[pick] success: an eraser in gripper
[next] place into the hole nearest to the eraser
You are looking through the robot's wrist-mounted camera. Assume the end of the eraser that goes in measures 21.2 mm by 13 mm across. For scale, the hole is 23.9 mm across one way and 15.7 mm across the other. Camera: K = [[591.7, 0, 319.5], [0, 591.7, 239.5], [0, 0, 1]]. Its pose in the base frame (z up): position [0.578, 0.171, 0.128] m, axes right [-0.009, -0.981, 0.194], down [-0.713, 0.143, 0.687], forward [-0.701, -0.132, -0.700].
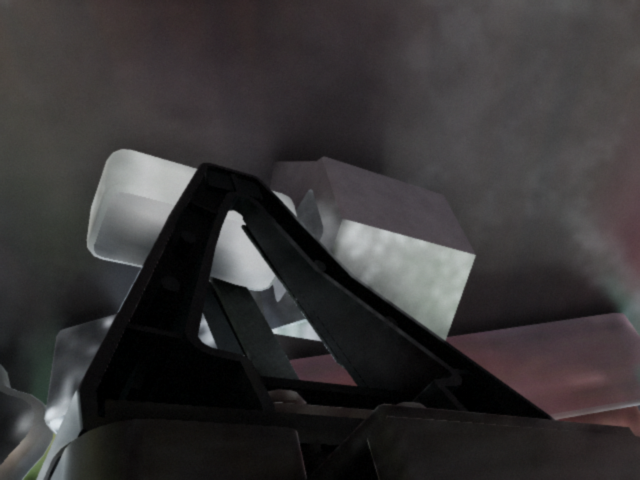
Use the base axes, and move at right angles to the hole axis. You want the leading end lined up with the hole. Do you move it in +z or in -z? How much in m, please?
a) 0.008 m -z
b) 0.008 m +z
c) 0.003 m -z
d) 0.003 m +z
d

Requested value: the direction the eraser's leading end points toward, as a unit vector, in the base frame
[-0.48, -0.88, 0.01]

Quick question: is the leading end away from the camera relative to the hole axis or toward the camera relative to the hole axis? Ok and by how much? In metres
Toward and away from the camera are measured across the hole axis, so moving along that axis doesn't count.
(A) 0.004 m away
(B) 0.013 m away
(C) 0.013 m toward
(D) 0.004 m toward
A

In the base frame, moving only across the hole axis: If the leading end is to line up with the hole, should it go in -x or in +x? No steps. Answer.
+x

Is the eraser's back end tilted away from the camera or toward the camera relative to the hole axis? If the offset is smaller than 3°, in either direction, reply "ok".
ok

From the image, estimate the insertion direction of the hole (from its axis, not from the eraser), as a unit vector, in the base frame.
[-0.48, -0.88, 0.00]

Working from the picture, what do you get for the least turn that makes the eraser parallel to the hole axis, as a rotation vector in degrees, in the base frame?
[0, 0, 0]
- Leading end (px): (283, 246)
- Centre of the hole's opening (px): (293, 245)
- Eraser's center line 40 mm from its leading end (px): (108, 204)
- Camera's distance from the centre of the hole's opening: 13.6 cm

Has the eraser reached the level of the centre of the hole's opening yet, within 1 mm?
Yes
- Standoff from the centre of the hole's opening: 0.001 m
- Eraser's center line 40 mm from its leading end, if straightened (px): (108, 205)
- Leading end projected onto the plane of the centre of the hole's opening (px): (286, 247)
